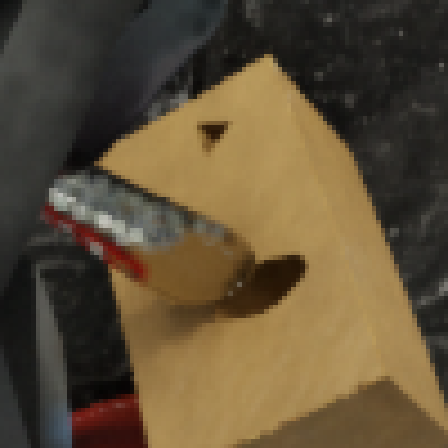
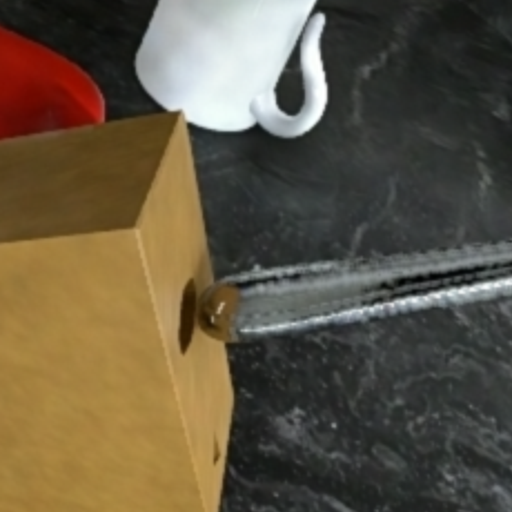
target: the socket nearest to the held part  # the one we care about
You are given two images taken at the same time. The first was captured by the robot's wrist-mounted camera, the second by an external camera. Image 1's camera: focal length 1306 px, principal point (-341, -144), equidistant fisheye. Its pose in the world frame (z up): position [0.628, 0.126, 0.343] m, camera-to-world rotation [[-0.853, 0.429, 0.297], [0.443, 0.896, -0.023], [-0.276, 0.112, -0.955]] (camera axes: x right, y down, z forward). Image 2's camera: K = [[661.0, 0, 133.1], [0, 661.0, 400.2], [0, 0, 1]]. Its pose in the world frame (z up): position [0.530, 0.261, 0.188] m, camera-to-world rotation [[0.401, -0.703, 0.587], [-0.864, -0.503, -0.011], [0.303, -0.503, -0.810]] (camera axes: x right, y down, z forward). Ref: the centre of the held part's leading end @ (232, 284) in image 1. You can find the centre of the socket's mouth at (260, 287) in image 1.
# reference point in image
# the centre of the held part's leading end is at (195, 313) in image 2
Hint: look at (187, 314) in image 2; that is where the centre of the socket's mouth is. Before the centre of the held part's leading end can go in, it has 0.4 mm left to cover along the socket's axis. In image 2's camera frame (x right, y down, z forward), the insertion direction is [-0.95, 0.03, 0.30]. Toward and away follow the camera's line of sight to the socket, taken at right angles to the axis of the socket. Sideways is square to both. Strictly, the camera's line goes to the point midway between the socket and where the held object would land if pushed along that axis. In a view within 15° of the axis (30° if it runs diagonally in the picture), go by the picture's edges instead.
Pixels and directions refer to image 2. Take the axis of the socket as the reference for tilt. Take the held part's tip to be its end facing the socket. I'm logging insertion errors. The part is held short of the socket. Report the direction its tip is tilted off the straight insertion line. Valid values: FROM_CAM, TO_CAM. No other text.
TO_CAM

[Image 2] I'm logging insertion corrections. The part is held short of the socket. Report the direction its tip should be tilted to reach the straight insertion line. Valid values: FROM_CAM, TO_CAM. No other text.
FROM_CAM
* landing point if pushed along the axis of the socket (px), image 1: (233, 284)

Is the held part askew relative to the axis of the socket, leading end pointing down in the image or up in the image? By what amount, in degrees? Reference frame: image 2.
4.6° down

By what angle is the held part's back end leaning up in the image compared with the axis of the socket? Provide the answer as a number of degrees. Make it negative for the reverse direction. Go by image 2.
+4.6

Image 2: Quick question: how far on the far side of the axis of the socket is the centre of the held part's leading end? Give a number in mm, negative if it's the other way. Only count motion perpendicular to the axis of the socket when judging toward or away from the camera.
+6.7
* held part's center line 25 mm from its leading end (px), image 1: (171, 250)
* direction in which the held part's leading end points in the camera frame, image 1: [0.78, 0.49, 0.39]
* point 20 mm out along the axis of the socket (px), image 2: (281, 308)
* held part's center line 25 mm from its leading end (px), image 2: (309, 296)
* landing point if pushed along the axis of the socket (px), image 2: (194, 314)
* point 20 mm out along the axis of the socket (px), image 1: (221, 254)

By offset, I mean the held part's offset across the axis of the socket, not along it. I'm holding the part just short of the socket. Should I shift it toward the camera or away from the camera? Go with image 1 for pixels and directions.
I should shift it toward the camera.

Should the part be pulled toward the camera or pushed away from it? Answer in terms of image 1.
pulled
